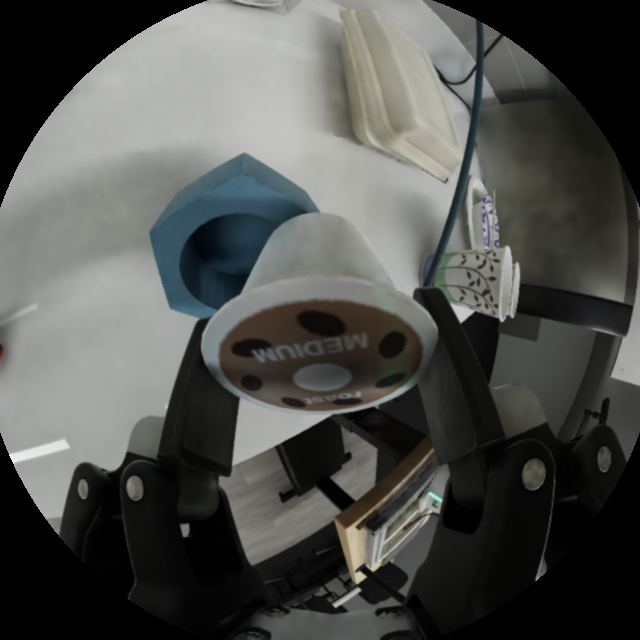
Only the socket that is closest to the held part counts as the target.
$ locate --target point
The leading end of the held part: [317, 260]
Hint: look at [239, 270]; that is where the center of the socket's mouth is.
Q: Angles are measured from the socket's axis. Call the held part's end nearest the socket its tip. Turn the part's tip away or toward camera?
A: toward
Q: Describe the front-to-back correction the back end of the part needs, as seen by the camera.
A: Leaning away from the camera
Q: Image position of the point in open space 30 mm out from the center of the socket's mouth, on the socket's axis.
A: [241, 336]
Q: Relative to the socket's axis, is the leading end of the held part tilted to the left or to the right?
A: right
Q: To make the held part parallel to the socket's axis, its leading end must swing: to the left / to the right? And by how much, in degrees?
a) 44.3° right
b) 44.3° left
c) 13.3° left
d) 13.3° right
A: c
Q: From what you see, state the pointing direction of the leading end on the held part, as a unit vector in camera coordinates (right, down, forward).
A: [-0.02, -0.74, 0.68]
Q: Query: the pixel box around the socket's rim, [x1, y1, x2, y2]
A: [179, 213, 299, 312]
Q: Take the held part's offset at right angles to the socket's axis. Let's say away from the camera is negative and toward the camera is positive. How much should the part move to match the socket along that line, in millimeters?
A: -0.9 mm
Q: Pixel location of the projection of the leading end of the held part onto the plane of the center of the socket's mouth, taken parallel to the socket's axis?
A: [313, 251]
